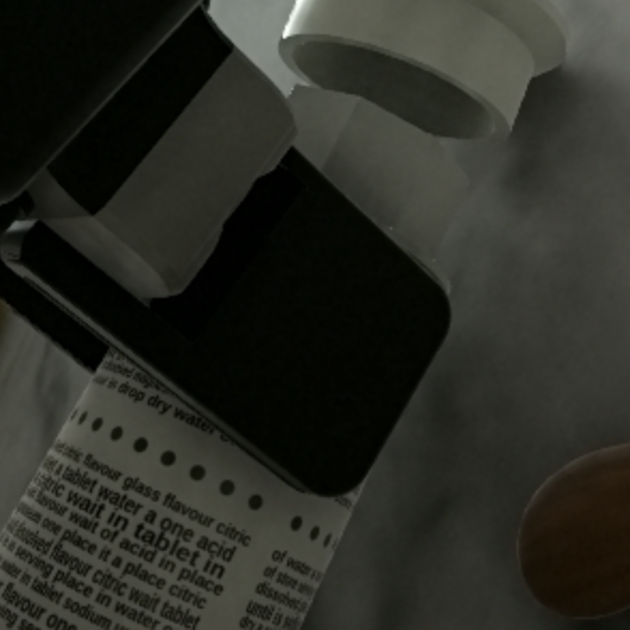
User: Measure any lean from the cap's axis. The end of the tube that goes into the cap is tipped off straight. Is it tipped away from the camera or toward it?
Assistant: away
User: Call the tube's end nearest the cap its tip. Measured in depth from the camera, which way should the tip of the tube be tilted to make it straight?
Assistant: Toward the camera
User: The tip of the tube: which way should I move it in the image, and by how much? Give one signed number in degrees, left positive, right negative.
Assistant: 6°
